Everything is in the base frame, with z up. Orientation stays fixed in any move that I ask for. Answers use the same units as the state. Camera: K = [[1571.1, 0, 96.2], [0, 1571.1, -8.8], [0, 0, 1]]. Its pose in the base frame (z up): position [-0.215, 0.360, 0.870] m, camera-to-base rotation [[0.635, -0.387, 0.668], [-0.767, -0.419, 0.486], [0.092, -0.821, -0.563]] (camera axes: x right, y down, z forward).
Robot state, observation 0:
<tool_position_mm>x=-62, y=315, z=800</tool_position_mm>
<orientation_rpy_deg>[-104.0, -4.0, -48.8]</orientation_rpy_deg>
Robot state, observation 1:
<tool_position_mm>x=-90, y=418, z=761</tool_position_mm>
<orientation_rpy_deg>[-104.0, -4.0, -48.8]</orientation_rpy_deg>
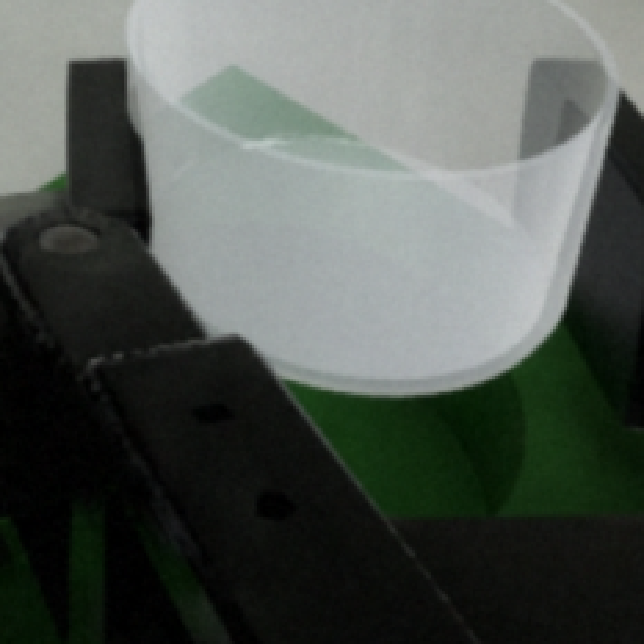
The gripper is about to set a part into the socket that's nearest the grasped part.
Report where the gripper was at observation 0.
x=-62, y=315, z=800
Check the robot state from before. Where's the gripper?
x=-90, y=418, z=761
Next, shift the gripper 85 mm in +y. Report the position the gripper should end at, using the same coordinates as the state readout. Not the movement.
x=-90, y=503, z=761
